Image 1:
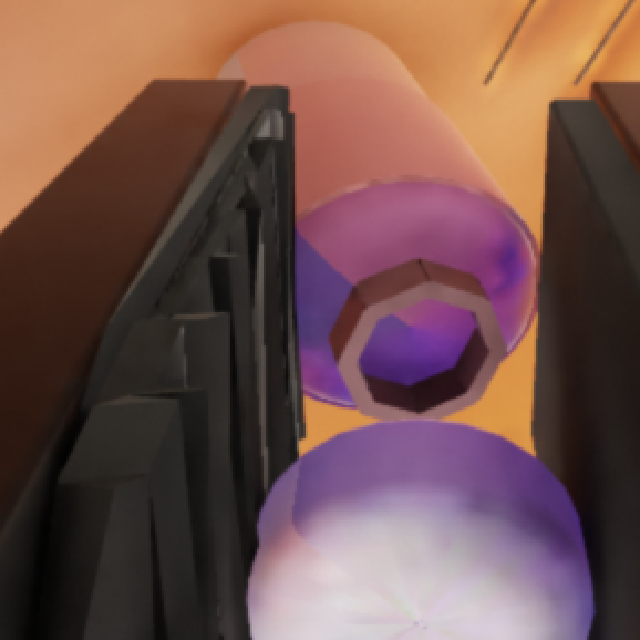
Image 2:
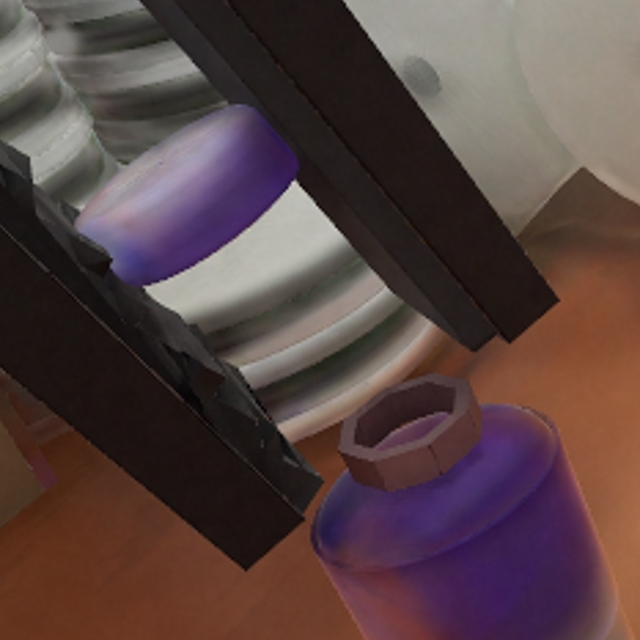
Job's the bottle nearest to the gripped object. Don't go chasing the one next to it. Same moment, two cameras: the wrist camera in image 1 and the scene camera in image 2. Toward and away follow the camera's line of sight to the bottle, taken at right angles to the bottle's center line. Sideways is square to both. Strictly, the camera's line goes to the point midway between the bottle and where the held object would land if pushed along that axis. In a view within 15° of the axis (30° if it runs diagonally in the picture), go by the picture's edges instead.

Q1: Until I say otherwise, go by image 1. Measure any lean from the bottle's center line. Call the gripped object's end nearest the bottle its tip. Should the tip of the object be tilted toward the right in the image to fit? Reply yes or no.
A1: no

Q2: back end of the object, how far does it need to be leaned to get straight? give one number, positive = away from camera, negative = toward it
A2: +9°

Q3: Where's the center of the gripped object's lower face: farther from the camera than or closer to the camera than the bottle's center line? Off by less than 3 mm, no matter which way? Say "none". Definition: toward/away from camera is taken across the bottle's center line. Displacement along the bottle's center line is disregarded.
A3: Closer

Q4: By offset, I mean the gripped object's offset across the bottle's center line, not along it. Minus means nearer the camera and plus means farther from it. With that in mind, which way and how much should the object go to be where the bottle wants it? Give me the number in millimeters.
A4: +6.8 mm

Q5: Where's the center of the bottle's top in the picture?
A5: [424, 357]

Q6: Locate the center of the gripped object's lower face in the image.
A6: [419, 532]

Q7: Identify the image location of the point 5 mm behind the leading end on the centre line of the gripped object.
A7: [420, 593]

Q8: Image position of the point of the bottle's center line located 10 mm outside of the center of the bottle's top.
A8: [460, 436]

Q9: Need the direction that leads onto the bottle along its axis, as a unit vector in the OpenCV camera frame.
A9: [-0.25, -0.46, 0.85]

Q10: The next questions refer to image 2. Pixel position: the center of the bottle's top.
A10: [405, 415]

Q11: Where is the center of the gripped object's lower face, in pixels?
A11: [218, 223]

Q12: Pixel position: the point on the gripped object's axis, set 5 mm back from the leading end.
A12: [178, 181]

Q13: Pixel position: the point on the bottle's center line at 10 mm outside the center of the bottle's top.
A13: [365, 332]

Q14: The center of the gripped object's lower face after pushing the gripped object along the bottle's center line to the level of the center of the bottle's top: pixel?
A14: [326, 429]

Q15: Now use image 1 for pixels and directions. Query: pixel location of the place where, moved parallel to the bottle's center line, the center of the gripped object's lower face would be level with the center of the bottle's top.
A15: [341, 312]

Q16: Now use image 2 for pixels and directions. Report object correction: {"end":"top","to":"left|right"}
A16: {"end":"top","to":"right"}

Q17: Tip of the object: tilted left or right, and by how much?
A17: Right by 14°
